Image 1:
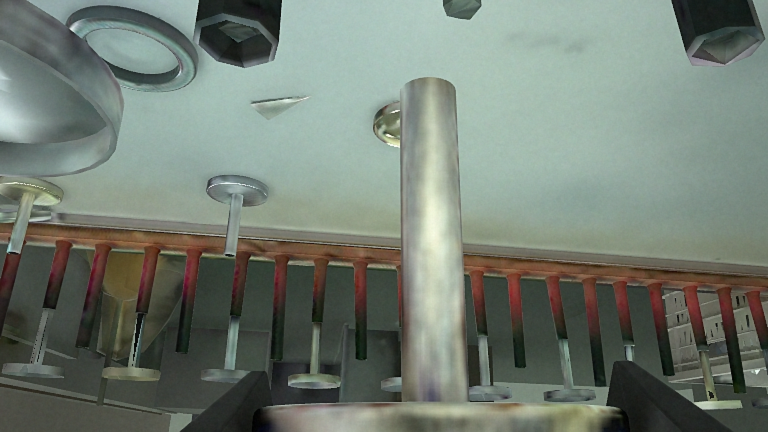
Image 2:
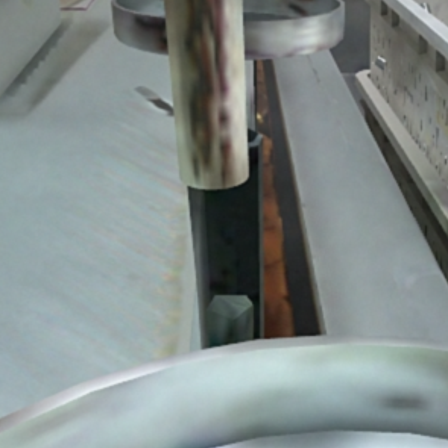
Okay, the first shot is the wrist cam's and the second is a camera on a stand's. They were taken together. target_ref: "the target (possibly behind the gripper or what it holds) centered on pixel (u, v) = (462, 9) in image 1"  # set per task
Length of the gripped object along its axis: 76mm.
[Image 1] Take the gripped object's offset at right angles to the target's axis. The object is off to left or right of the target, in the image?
Left
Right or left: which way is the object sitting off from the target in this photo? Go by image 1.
left
